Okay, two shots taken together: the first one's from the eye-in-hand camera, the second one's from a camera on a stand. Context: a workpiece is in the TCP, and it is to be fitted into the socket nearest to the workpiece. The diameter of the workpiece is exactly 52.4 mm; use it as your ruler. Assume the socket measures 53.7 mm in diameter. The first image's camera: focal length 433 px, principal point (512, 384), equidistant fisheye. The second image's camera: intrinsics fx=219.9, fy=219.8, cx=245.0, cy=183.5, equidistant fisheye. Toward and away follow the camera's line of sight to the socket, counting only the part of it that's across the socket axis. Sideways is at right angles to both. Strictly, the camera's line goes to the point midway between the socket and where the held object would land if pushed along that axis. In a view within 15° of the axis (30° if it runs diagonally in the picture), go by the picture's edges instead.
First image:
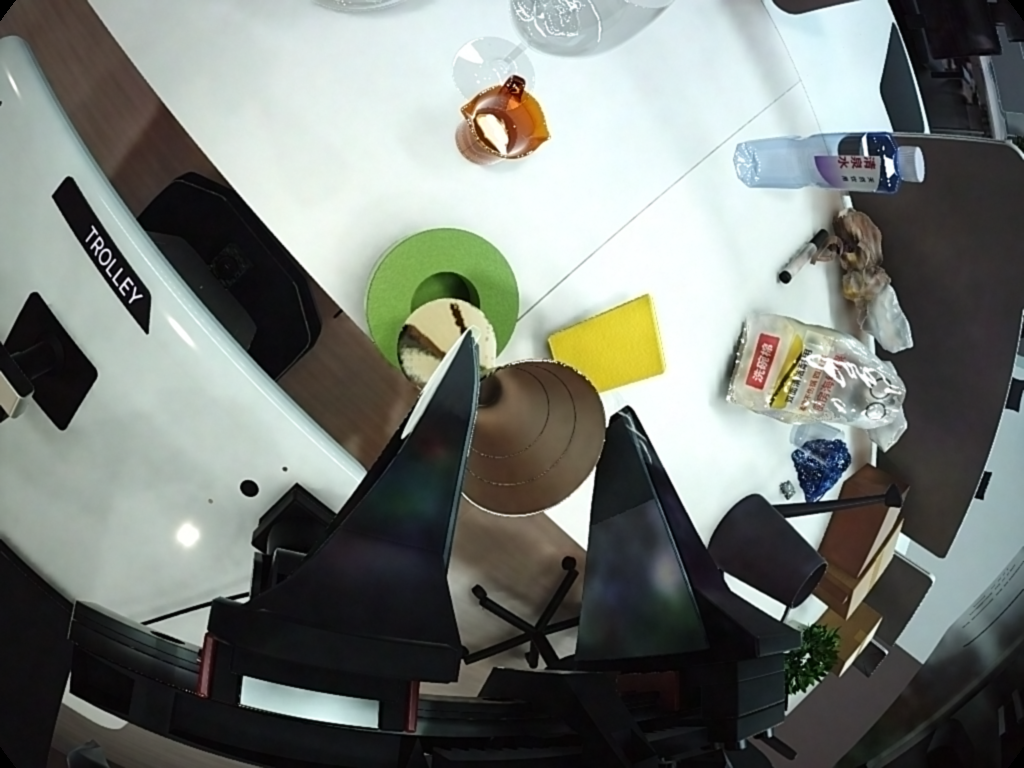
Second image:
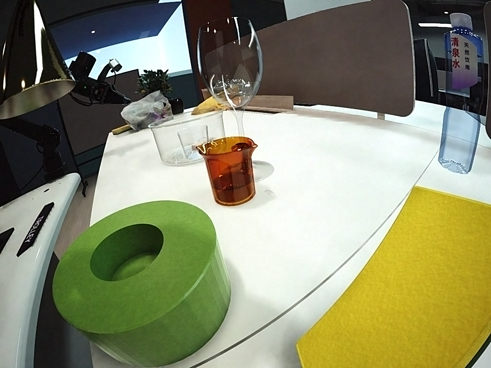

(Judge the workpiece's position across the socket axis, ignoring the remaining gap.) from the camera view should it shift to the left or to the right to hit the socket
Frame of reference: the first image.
to the right

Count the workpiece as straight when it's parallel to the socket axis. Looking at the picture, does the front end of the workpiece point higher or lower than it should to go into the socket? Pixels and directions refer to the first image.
lower

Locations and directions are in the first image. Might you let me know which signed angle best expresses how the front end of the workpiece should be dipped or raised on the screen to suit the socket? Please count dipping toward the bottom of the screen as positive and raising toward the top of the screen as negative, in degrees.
-3.0°

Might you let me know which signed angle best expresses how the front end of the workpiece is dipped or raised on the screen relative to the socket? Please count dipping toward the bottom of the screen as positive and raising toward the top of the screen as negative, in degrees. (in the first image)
+3.0°

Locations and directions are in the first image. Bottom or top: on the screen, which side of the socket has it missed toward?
bottom

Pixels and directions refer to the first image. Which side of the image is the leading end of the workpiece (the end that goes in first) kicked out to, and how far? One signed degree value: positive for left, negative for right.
-3.3°

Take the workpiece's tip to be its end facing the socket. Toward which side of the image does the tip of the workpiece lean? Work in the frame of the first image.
Right

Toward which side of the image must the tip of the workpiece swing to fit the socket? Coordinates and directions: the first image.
Left
